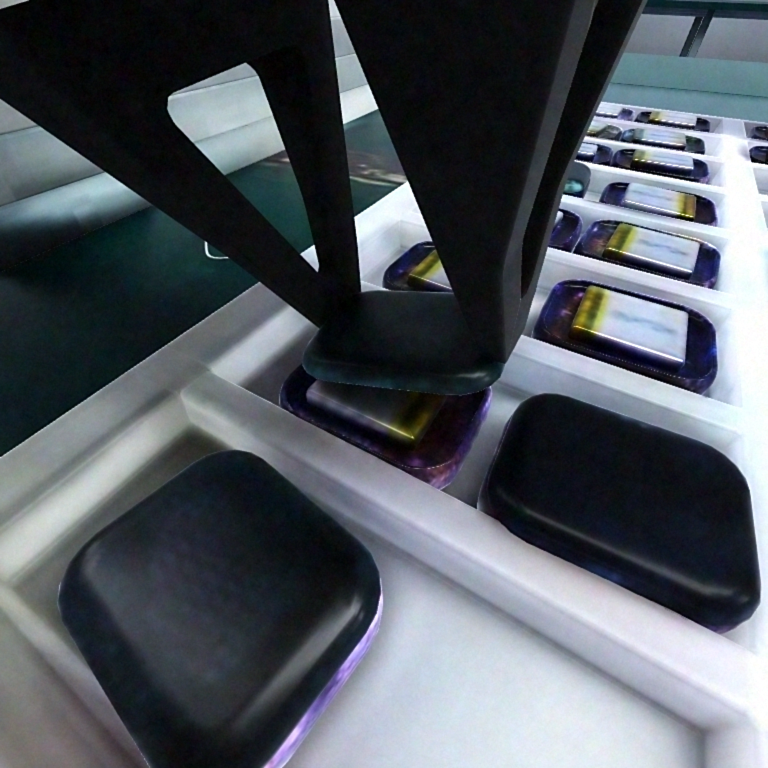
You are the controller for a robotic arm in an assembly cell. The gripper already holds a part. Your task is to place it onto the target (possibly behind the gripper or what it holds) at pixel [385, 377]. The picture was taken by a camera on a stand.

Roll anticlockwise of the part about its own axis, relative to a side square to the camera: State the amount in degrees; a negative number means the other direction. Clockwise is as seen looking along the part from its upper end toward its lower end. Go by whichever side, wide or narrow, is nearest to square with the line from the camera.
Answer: -19
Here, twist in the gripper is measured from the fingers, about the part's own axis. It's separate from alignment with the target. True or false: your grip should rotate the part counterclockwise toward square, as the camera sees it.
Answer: False
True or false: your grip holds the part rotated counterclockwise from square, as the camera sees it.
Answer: True
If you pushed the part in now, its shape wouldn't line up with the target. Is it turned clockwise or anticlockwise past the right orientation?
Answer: It's turned anticlockwise past it.
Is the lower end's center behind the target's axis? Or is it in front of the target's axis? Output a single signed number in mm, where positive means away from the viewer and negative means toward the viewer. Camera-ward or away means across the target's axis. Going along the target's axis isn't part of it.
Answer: 7
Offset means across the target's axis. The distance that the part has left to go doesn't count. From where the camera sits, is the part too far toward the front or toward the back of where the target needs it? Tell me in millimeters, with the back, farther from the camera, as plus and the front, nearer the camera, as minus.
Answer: +7 mm
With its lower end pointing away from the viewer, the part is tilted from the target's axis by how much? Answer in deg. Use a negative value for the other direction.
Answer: -6
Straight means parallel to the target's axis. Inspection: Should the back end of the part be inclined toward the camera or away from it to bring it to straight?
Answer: The back end should be inclined 6° toward the camera.
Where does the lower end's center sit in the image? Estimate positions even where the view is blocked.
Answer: (408, 337)
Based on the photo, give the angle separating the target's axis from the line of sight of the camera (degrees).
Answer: 45
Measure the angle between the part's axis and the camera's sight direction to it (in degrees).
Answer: 57
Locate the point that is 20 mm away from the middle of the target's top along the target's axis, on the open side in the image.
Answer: (386, 309)
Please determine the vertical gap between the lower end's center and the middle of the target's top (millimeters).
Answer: 7
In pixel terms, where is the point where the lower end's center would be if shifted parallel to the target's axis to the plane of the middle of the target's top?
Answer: (406, 360)
